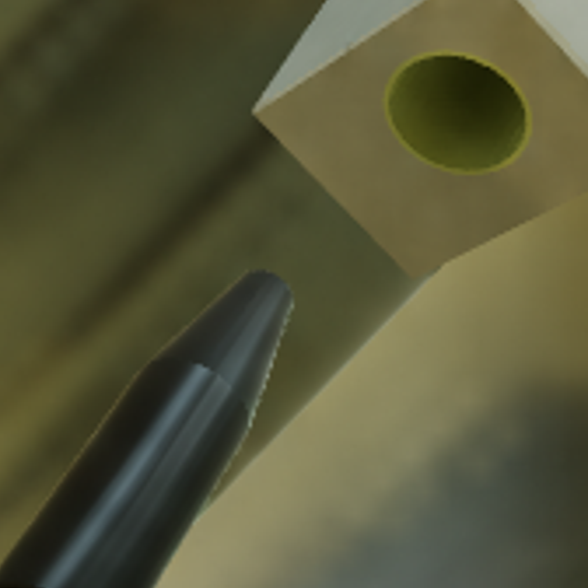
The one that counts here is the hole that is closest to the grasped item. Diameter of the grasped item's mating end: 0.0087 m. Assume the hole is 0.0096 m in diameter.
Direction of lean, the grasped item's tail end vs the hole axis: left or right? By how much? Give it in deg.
1 deg left
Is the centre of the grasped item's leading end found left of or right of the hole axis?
Left
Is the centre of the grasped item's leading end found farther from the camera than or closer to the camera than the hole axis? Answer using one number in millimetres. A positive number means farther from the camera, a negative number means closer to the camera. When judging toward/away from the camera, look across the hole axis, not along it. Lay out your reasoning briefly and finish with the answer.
Leading end at [267, 290], hole at [456, 114]
Gap along the axis ≈ 15.9 mm
Pushed straight in, it lands at [358, 146]
Its miss has a component of 76.1 px farther from the camera
Scale that way ≈ 10.96 px/mm
Offset = 76.1 / 10.96 = 6.9 mm
Answer: 6.9
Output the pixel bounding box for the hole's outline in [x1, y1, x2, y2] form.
[389, 55, 526, 169]
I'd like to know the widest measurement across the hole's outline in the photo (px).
141
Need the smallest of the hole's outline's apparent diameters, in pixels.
109
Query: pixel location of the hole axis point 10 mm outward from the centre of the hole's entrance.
[400, 206]
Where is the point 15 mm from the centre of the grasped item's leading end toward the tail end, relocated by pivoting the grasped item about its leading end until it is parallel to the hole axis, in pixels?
[173, 438]
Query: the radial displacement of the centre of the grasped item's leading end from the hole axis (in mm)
8.4
